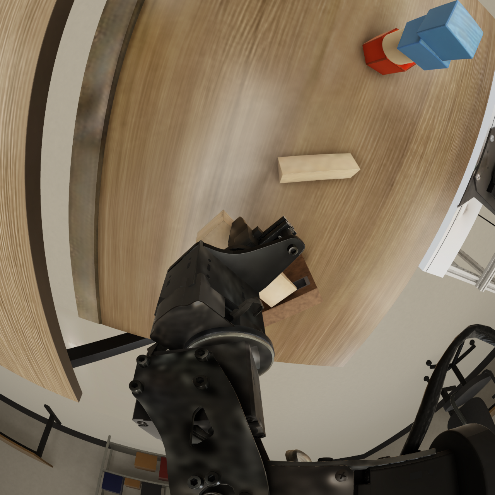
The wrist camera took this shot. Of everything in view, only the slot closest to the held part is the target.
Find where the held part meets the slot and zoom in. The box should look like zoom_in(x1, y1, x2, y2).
zoom_in(170, 220, 340, 390)
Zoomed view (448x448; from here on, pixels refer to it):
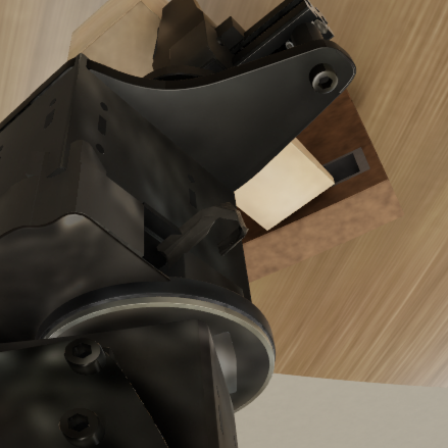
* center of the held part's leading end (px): [300, 205]
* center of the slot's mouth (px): [313, 181]
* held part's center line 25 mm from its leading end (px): [253, 161]
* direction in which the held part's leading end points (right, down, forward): [0.66, 0.65, 0.37]
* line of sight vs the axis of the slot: 51 degrees
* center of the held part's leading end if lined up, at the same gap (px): [306, 168]
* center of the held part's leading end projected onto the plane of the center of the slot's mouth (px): [308, 219]
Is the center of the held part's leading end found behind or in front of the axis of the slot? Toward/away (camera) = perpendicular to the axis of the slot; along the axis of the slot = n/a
in front
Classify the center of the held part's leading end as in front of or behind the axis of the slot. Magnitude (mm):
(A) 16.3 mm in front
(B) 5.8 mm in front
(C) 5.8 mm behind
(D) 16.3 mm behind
A
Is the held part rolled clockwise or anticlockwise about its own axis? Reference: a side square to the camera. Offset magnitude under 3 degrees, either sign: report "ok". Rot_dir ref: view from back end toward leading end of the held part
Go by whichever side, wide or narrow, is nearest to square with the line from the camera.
clockwise
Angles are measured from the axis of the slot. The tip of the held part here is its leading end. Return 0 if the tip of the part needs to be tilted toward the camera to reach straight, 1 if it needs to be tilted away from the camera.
1
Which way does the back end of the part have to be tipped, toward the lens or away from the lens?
Toward the lens
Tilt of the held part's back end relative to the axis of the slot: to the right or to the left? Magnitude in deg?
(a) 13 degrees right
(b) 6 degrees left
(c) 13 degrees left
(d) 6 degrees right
c
